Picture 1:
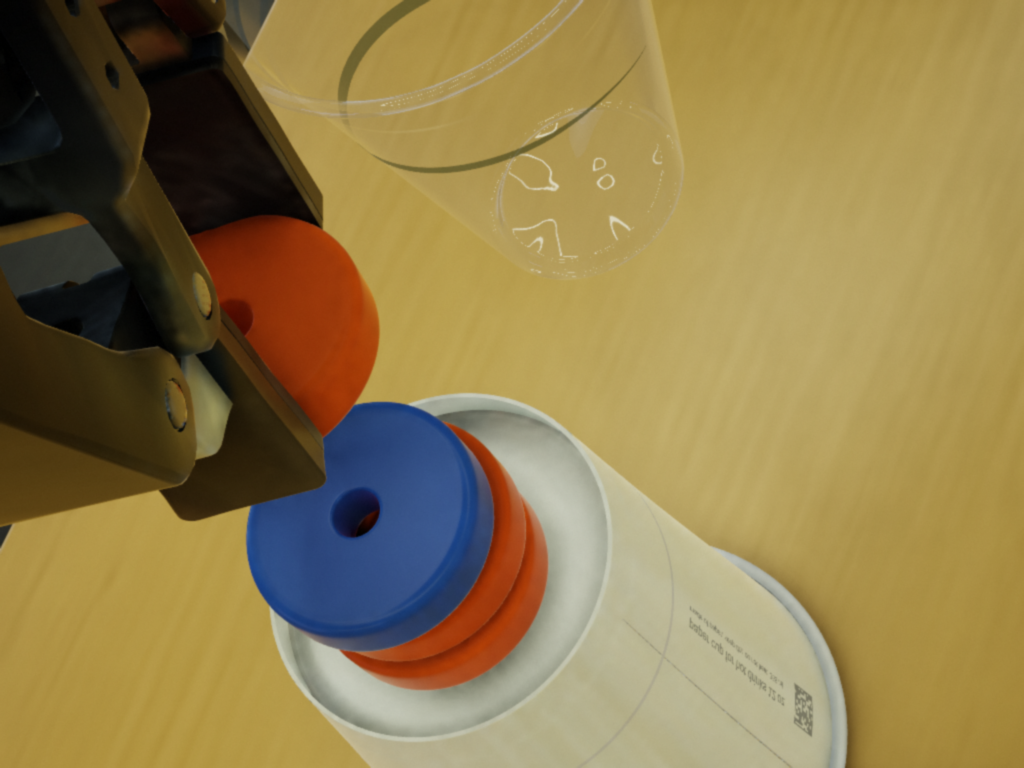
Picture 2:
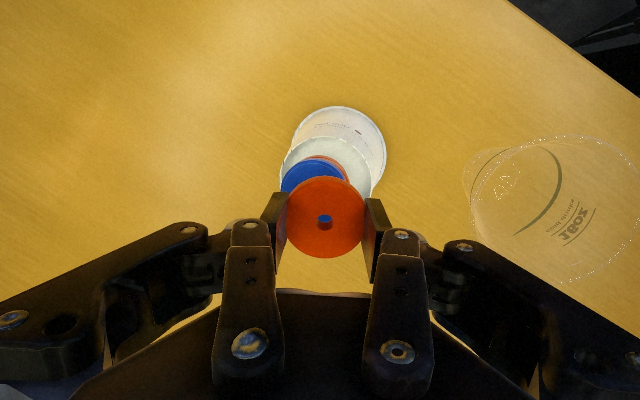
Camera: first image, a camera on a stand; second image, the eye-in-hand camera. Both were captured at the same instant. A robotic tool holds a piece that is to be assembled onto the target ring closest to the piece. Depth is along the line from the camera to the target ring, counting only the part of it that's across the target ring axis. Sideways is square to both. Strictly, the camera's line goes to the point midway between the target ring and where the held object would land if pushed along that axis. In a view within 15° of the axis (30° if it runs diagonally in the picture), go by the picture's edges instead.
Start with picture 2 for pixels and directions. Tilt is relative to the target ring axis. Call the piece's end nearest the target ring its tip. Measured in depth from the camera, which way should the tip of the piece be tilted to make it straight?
Away from the camera
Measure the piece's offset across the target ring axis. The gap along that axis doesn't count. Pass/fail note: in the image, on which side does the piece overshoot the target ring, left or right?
Right
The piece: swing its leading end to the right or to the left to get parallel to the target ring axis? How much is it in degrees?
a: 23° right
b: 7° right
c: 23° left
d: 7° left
b
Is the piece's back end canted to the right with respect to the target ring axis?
Yes
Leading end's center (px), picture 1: (254, 362)
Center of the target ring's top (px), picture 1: (355, 512)
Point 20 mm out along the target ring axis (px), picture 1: (295, 458)
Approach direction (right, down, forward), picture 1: [0.35, 0.43, 0.84]
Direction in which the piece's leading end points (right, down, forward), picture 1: [0.28, 0.53, 0.80]
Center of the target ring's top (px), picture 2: (313, 194)
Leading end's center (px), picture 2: (325, 213)
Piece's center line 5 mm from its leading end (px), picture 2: (324, 218)
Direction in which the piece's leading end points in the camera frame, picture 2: [0.03, -0.36, 0.93]
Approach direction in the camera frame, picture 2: [0.13, -0.28, 0.95]
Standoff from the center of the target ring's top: 31.0 mm
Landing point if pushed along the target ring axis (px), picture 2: (331, 195)
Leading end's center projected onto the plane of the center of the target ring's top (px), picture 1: (348, 452)
